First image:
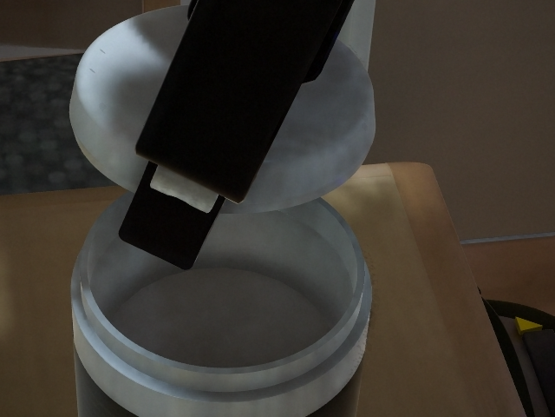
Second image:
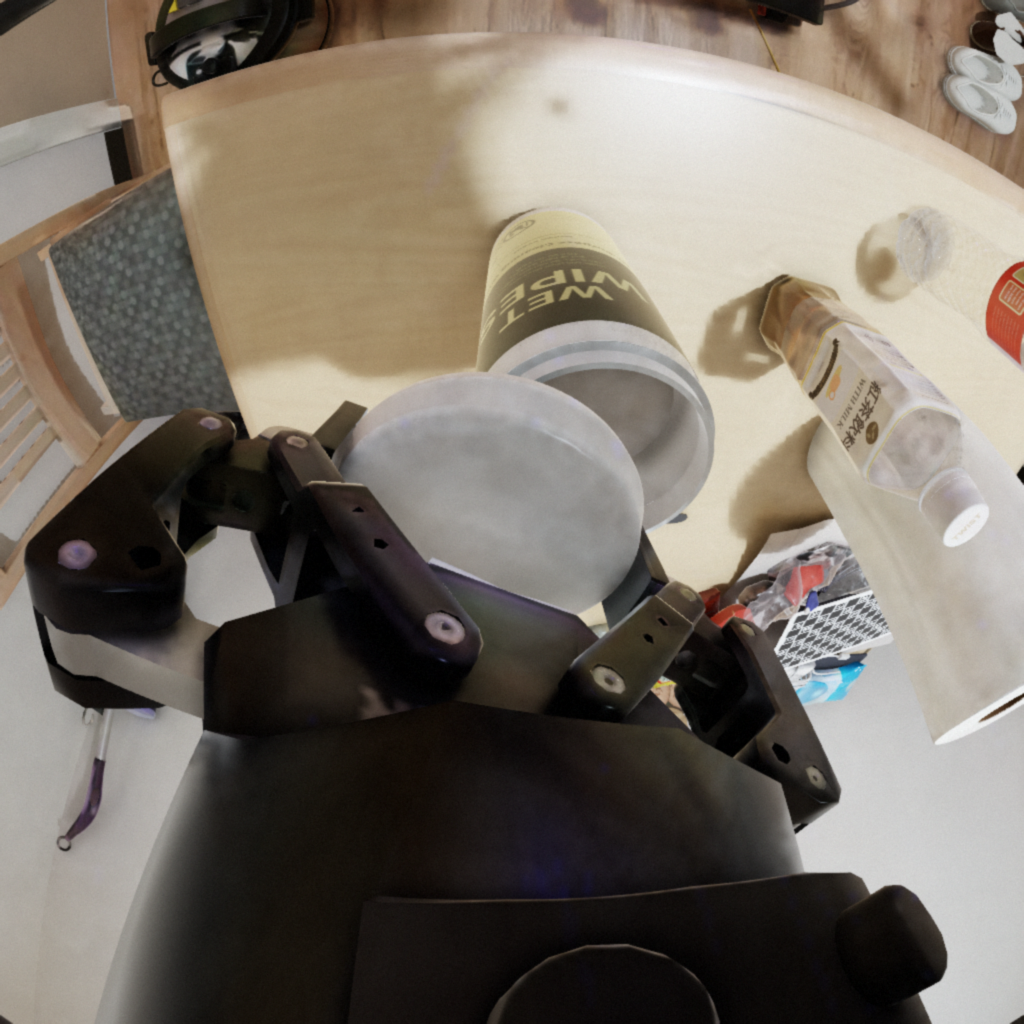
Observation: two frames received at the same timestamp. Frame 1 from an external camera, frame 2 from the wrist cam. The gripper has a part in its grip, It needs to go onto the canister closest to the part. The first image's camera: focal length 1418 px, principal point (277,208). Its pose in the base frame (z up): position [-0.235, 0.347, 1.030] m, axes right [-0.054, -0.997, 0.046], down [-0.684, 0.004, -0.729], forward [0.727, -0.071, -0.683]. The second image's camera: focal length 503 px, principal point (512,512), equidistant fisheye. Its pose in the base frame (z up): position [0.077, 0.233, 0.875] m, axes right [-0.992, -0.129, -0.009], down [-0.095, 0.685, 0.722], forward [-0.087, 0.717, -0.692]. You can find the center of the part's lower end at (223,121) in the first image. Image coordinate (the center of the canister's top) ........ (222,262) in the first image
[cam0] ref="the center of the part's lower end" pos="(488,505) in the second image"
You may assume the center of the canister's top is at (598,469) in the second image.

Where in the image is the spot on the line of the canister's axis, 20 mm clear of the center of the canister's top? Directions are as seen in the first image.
(224,208)
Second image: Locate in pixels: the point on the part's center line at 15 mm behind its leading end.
(481,544)
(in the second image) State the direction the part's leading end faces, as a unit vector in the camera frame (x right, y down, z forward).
[0.10, -0.68, 0.72]
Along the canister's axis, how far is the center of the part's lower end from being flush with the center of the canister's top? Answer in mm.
21 mm
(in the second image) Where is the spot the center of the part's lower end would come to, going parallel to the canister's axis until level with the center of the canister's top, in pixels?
(491,456)
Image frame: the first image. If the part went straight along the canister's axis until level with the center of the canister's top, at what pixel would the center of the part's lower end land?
(221,177)
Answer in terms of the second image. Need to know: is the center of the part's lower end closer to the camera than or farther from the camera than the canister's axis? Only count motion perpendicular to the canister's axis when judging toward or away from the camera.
Closer
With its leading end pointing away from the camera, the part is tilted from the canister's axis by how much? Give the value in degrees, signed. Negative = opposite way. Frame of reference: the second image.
3
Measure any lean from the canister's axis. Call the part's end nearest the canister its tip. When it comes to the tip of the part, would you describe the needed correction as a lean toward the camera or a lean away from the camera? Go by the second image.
Toward
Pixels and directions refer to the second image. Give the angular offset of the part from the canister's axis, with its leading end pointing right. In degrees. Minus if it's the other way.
5
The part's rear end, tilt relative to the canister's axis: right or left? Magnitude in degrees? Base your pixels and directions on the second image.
Left, 5°
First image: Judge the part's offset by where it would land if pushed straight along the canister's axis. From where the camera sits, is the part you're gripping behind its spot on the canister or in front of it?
Behind
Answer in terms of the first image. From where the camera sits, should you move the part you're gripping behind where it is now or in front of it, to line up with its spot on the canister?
In front
